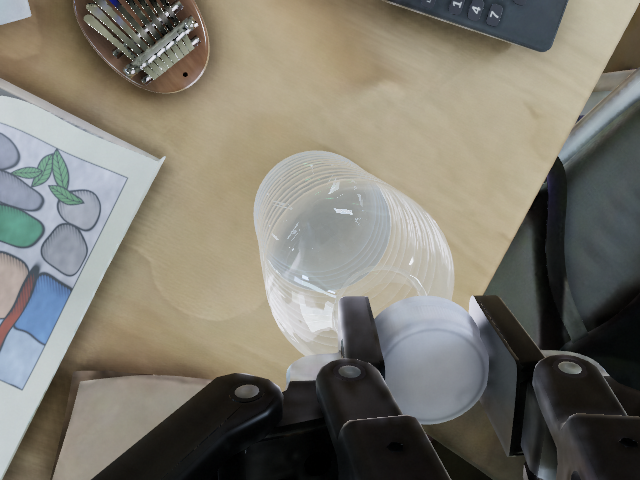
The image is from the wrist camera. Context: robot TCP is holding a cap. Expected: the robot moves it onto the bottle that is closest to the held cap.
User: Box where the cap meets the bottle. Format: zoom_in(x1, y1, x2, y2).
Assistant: zoom_in(280, 200, 510, 430)
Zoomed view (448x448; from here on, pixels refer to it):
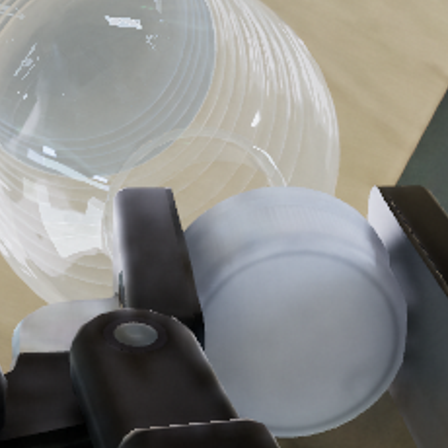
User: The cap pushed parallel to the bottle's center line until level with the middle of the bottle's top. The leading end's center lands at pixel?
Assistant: [221, 217]
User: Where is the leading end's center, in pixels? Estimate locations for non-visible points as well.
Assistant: [275, 290]
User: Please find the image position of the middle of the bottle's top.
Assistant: [199, 222]
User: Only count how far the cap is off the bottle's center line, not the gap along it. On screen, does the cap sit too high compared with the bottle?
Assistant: Yes
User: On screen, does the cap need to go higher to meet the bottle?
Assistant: No
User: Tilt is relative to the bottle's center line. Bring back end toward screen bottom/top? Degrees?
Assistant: Toward screen top, 9°
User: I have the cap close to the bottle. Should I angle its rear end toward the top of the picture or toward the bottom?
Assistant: Top
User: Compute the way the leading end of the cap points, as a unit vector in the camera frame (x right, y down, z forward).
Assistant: [-0.03, -0.36, 0.93]
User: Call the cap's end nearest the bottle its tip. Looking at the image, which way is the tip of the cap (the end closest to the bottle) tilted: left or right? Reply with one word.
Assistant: right
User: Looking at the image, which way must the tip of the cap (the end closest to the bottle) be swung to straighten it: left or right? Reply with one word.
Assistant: left
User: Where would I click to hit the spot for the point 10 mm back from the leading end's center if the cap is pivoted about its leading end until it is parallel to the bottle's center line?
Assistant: [297, 321]
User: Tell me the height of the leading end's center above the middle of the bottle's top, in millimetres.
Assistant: 29.3 mm
